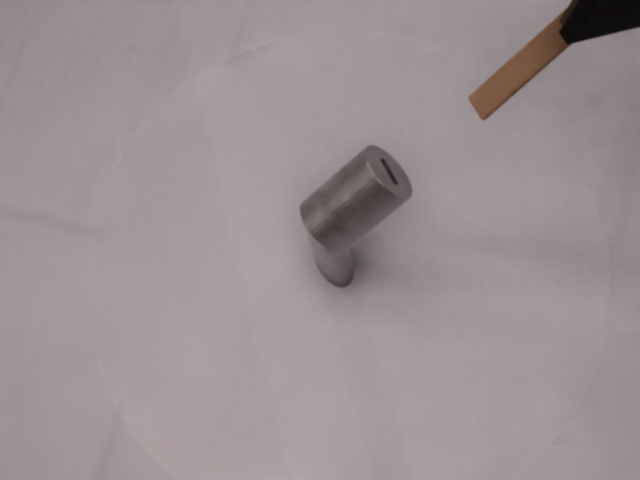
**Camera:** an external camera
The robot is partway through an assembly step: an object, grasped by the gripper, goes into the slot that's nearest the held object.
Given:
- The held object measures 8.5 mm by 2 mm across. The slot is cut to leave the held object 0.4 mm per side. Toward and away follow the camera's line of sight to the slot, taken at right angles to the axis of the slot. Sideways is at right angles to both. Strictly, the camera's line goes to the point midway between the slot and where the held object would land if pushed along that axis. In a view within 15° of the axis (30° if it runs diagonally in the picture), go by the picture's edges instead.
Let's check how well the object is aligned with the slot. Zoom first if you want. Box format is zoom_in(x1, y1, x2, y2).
zoom_in(350, 0, 570, 220)
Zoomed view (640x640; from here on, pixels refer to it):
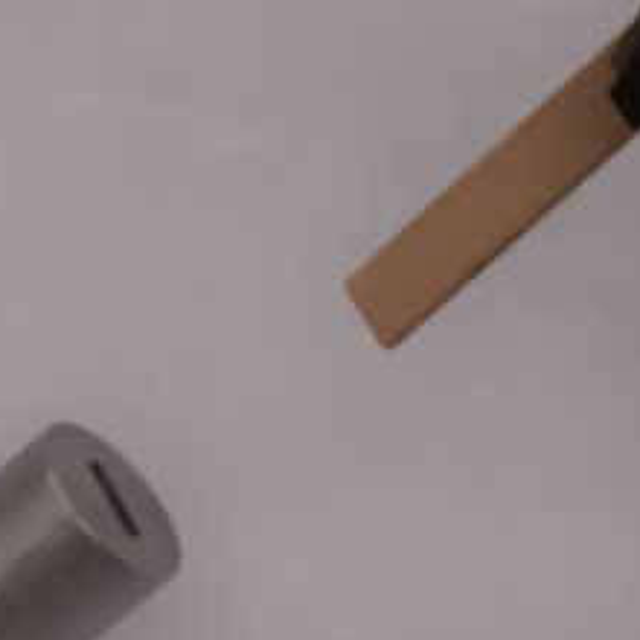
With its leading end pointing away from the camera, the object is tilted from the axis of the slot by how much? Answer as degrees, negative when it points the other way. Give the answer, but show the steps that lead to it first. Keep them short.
Leading end at (364, 319)
20 mm back along its center line: (518, 181)
If it were straight, that would be at (524, 184)
The difference has a component of 2.7 px towards the camera
At about 2.79 px/mm, that's 2.7 / 2.79 = 1.0 mm
Its rear end leans asin(1.0 / 20) = 3° that way, so its leading end points away from the camera
Answer: 3
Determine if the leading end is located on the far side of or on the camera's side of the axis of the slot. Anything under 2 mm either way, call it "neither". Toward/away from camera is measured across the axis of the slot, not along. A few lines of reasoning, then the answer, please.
Leading end at (364, 319), slot at (114, 499)
Gap along the axis ≈ 29.5 mm
Pushed straight in, it lands at (141, 505)
Its miss has a component of 16.8 px away from the camera
Scale that way ≈ 3.84 px/mm
Offset = 16.8 / 3.84 = 4.4 mm
Answer: far side
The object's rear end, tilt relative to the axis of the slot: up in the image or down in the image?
up
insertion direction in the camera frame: [-0.69, 0.58, 0.44]
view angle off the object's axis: 70°
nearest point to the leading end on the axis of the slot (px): (338, 310)
